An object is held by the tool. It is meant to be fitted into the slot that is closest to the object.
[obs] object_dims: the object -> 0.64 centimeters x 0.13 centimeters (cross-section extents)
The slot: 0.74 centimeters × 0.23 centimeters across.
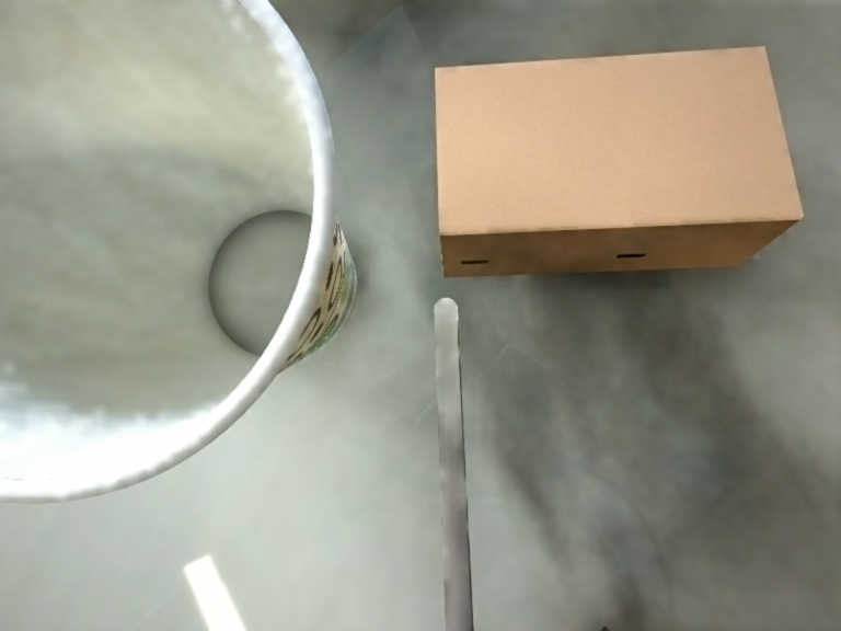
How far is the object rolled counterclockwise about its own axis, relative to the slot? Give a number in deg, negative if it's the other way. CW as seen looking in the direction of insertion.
+16
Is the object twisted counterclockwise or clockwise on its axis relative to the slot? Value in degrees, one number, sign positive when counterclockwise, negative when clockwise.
+16
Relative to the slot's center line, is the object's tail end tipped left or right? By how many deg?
Right, 1°
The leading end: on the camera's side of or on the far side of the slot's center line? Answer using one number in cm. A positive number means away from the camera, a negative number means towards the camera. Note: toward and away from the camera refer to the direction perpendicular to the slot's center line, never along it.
+0.01
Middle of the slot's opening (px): (474, 262)
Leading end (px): (445, 298)
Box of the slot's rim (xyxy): [460, 260, 488, 264]
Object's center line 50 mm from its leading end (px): (453, 494)
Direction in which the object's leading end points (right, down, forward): [-0.03, -0.96, 0.29]
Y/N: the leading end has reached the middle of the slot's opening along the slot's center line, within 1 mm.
No
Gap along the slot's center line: 0.99 cm
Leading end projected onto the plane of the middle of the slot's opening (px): (444, 263)
